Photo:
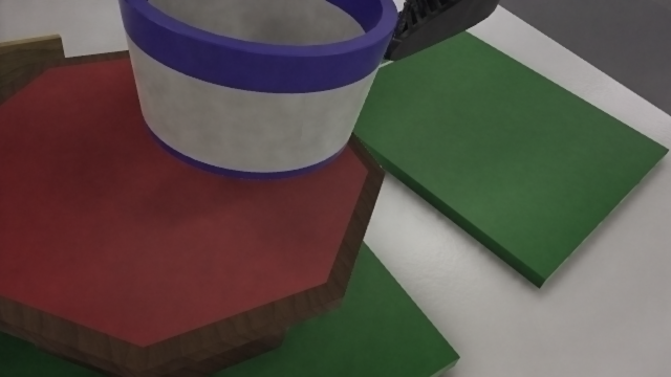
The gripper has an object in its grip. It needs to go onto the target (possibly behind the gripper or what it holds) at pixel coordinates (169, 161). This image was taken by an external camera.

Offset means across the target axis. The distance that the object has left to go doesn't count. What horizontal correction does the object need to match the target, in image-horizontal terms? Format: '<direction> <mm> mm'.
left 23.9 mm
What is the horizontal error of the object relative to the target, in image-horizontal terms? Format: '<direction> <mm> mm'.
right 23.9 mm
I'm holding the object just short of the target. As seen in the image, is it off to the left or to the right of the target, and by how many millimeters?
To the right, 23.9 mm
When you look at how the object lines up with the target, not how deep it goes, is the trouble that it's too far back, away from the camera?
No
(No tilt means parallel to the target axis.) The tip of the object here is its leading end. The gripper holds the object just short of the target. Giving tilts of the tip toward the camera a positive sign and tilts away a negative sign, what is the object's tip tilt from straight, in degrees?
+4°
